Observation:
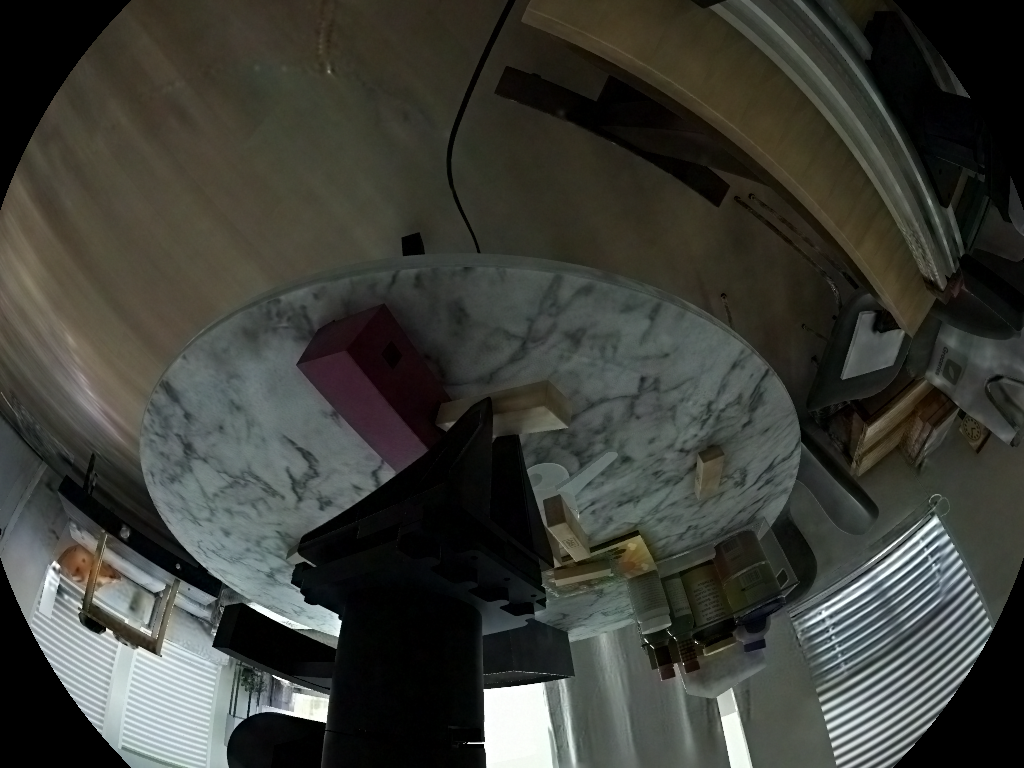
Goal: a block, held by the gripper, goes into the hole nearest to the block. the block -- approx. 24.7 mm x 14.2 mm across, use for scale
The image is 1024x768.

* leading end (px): [451, 422]
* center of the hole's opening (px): [443, 423]
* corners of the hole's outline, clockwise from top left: [437, 398], [458, 426], [450, 446], [427, 419]
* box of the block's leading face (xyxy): [433, 403, 467, 441]
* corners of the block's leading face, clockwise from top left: [440, 403], [467, 421], [462, 441], [433, 424]
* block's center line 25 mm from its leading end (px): [481, 417]
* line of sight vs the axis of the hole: 51.7°
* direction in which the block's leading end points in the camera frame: [-0.79, 0.18, 0.58]
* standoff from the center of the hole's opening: 5.8 mm
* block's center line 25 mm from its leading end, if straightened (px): [486, 420]
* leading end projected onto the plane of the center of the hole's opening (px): [443, 423]
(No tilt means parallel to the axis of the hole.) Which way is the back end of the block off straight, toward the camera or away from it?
Toward the camera, by 8.9°.
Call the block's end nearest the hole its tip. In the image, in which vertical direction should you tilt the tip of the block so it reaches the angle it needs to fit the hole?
Up
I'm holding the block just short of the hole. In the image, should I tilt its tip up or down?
Up
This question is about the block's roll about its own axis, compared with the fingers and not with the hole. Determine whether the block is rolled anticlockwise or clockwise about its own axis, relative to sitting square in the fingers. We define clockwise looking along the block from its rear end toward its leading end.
anticlockwise
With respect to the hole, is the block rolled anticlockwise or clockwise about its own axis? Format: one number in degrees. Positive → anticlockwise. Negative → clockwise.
12.5
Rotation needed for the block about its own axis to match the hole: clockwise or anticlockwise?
clockwise
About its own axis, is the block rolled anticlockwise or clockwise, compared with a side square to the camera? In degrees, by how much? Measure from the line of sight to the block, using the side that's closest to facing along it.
clockwise, 33.2°
